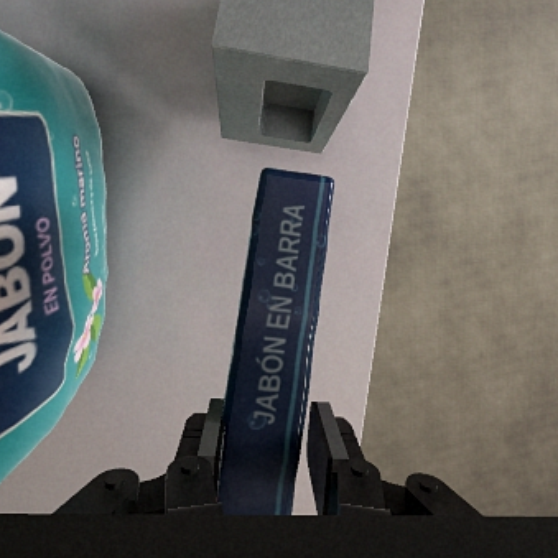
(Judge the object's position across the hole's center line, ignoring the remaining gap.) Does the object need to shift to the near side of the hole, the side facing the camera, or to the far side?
far
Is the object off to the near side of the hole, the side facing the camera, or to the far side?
near
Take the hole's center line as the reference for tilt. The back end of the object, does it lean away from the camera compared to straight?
Yes
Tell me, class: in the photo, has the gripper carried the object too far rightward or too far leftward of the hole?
It has carried it too far rightward.
